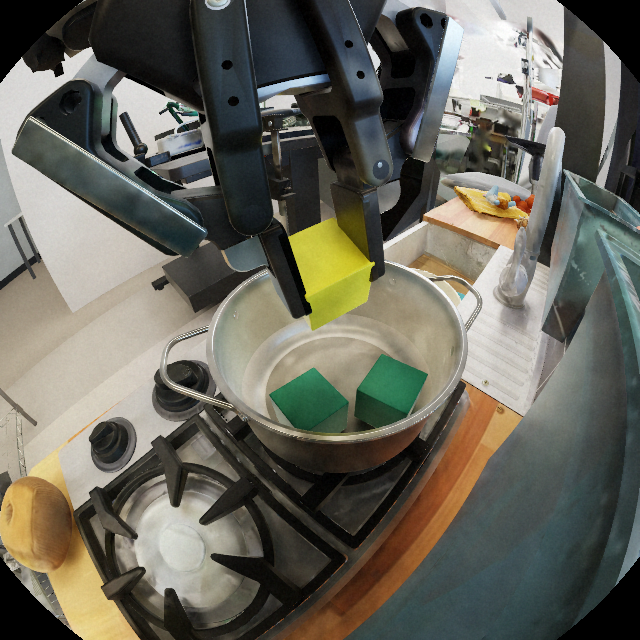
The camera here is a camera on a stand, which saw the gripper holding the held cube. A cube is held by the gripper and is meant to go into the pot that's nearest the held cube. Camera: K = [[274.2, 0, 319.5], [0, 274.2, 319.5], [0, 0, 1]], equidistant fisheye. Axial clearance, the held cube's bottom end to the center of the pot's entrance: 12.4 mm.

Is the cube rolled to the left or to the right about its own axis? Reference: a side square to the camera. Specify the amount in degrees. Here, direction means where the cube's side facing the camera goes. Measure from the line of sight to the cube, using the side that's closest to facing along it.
right, 27°

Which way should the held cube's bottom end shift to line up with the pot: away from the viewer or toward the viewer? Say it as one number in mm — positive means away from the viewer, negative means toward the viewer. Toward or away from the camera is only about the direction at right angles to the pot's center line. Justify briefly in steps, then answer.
Bottom at (324, 292), pot at (336, 316)
Gap along the axis ≈ 12.4 mm
Pushed straight in, it lands at (325, 312)
Its miss has a component of 4.5 px away from the viewer
Scale that way ≈ 1.35 px/mm
Offset = 4.5 / 1.35 = 3.3 mm
Answer: -3.3

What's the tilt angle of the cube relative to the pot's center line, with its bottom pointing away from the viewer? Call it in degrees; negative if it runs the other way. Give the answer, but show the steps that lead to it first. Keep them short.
If it were straight, the cube would be seen about 53° from end-on
It's seen about 32° from end-on
Its top leans 53 - 32 = 21° toward the viewer, so its bottom points away from the viewer
Answer: 21
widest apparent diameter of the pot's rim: 244 px
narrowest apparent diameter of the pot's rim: 178 px
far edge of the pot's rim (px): (333, 255)
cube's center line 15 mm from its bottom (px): (323, 273)
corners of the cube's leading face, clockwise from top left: (282, 284), (334, 258), (367, 301), (312, 332)
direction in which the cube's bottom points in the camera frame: [0.05, 0.44, 0.90]
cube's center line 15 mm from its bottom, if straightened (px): (323, 264)
